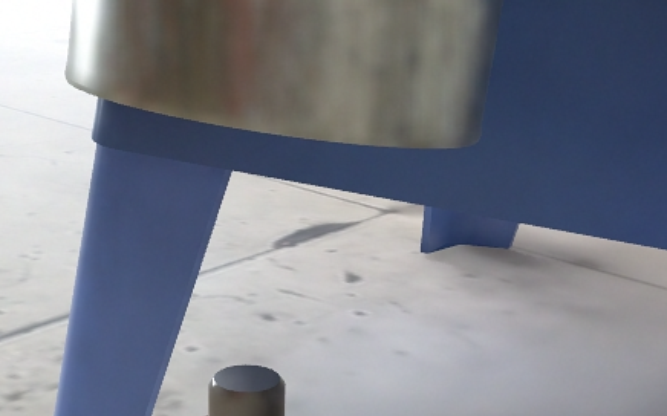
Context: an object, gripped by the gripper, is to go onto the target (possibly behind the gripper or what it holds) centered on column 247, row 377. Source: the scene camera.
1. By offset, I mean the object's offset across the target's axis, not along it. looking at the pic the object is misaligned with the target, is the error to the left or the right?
to the right
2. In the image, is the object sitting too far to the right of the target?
Yes
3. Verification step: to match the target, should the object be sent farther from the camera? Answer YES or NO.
NO
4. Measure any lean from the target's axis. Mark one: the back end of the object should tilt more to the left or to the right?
left
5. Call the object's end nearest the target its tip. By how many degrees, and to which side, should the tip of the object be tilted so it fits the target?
7° to the right
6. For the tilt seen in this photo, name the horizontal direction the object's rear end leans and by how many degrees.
Right, 7°
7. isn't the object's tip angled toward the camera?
yes
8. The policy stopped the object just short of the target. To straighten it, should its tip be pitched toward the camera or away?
Its tip should be pitched away from the camera.
